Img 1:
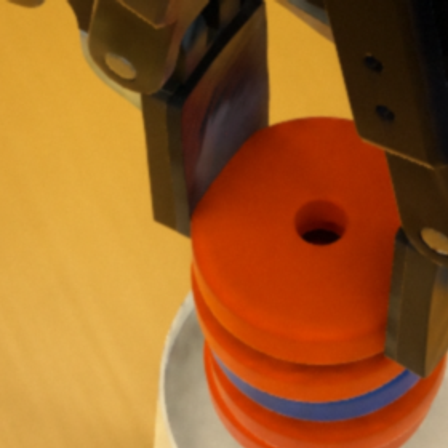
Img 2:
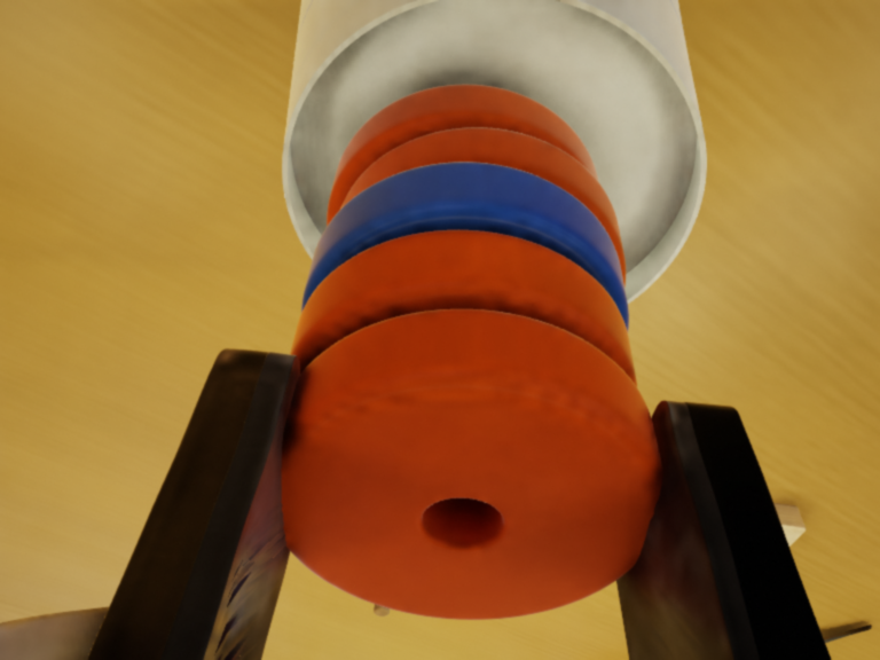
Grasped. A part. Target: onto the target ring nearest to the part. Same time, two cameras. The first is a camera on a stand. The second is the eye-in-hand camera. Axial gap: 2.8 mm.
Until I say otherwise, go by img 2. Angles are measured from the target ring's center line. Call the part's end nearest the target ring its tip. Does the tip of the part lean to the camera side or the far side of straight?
It leans to the far side, by 4°.
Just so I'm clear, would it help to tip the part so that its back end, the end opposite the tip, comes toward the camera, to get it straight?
No
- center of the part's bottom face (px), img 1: [320, 255]
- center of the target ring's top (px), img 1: [316, 263]
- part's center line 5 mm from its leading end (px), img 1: [320, 238]
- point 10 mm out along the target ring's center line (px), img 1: [314, 233]
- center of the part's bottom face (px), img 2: [464, 443]
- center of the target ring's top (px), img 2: [459, 422]
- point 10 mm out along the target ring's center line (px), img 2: [456, 505]
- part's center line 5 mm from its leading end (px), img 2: [463, 482]
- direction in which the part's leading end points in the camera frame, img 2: [0.05, -0.65, 0.76]
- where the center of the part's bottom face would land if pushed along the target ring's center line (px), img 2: [465, 421]
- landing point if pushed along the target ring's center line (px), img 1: [320, 264]
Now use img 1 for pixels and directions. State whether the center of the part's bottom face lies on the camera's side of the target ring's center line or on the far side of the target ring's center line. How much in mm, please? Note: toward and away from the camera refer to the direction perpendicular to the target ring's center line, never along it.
camera's side, 0.1 mm
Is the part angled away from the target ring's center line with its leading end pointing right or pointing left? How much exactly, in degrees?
left, 2 deg
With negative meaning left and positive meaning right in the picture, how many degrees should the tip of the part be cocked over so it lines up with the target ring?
2°
